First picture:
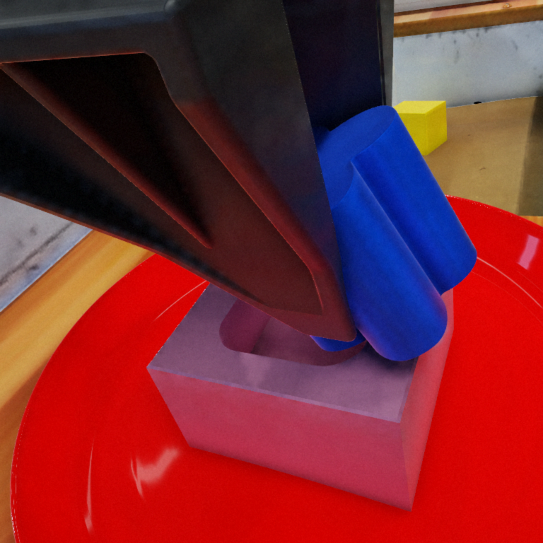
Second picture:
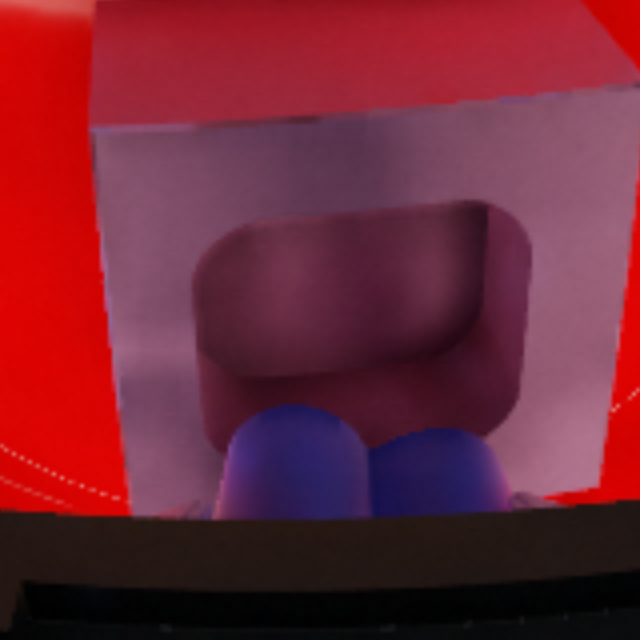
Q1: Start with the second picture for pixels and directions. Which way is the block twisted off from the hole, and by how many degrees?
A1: Clockwise, 13°
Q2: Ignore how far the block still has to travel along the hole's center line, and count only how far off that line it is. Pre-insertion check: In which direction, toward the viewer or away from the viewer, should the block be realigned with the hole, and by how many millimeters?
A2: Toward the viewer, 25.0 mm
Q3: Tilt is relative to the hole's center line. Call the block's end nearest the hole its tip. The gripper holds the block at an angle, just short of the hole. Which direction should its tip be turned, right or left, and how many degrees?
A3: Left, 4 degrees
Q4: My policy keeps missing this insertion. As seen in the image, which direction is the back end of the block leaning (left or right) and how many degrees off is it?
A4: Left, 4 degrees
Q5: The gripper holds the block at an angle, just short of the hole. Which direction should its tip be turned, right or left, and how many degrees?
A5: Left, 4 degrees
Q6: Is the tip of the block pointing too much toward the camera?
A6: No
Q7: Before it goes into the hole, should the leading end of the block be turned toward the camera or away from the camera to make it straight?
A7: toward
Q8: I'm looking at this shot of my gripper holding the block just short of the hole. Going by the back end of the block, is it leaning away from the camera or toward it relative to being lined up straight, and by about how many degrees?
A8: Toward the camera, 22°
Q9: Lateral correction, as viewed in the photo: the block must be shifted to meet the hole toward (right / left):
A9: Right
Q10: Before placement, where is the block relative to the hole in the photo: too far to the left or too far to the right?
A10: It's too far to the left.
